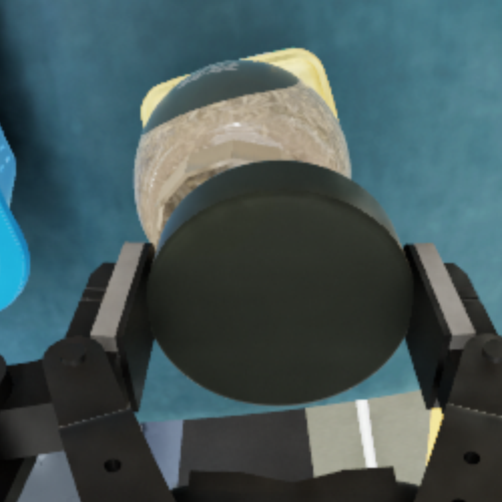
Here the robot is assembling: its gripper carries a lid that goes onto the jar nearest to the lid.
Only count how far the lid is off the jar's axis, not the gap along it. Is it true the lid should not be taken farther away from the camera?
No

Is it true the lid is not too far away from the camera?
Yes

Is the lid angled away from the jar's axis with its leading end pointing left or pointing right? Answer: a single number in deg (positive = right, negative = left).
1

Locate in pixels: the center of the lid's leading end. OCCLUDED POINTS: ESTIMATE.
[278, 270]

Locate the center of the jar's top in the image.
[240, 243]

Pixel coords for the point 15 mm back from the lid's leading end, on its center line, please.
[280, 304]

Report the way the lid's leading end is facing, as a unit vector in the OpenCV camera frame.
[-0.08, -0.39, 0.92]

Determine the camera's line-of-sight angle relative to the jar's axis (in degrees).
30°

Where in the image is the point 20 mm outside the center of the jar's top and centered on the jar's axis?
[239, 279]

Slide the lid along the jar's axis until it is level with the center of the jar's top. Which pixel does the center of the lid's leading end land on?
[274, 219]
